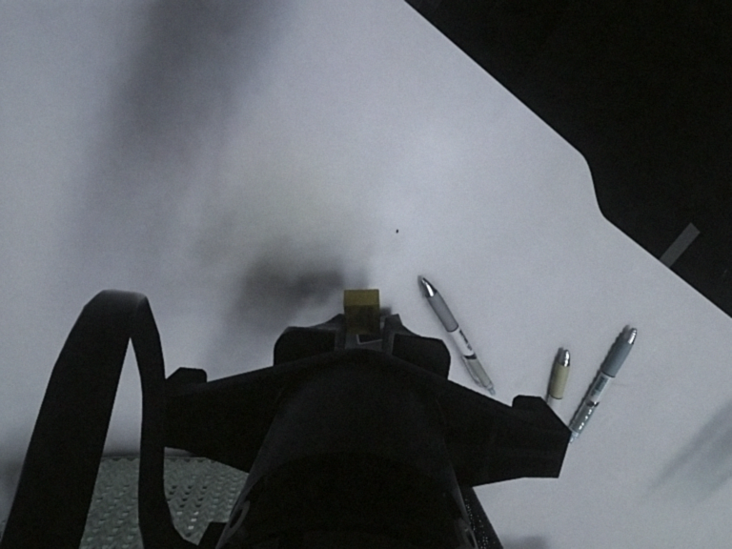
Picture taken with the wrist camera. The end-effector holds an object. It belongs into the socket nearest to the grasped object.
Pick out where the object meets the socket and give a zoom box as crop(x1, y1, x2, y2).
crop(320, 240, 450, 370)
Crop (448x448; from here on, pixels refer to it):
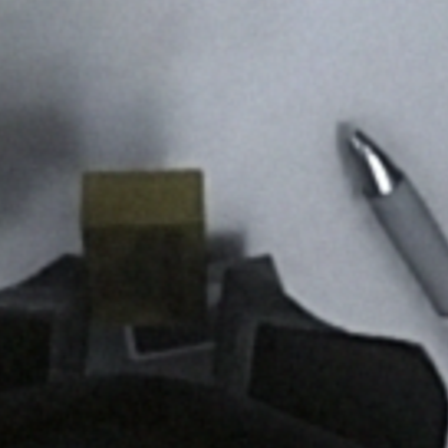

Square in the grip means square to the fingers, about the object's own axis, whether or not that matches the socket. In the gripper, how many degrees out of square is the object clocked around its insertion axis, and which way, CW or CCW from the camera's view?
5° CCW
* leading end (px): (150, 299)

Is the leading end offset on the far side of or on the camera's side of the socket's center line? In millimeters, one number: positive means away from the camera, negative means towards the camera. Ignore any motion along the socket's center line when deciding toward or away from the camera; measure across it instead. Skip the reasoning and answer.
-10
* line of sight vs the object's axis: 33°
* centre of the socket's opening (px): (186, 318)

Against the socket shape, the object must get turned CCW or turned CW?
CCW
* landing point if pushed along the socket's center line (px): (153, 358)
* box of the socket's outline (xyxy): [125, 284, 250, 356]
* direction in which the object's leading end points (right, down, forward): [0.03, 0.68, 0.73]

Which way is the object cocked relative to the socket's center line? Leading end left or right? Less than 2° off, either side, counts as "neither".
neither

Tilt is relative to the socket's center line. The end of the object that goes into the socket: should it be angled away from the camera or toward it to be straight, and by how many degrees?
Toward the camera, 9°
